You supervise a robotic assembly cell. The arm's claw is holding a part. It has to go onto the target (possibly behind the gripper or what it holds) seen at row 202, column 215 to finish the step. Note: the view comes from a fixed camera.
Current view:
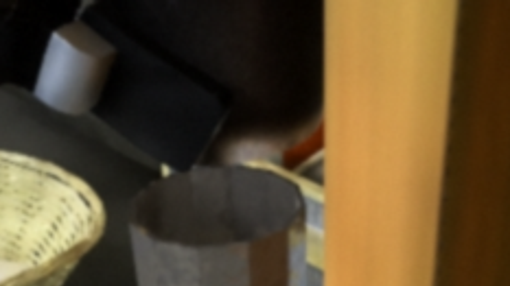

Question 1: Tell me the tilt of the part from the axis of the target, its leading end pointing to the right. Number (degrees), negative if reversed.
+1

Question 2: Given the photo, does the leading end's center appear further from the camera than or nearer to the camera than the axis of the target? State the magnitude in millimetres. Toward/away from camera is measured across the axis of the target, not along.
Nearer, 1 mm

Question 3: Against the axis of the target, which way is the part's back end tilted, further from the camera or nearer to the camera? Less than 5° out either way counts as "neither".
neither

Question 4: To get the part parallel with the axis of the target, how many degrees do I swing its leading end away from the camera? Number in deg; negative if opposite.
-1

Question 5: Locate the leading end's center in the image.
x=225, y=124

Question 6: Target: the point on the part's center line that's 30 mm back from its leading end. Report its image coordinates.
x=215, y=9

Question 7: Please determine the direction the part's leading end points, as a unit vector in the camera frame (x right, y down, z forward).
[0.10, 0.81, 0.58]

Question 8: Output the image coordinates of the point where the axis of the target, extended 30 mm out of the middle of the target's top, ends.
x=207, y=99

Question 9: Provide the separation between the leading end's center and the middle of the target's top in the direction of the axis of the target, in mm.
23 mm

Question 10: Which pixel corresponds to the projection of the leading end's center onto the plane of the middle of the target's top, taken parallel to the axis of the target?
x=230, y=202

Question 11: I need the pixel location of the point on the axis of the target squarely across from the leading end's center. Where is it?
x=209, y=124

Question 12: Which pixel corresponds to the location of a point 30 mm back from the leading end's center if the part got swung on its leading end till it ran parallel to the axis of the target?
x=218, y=8
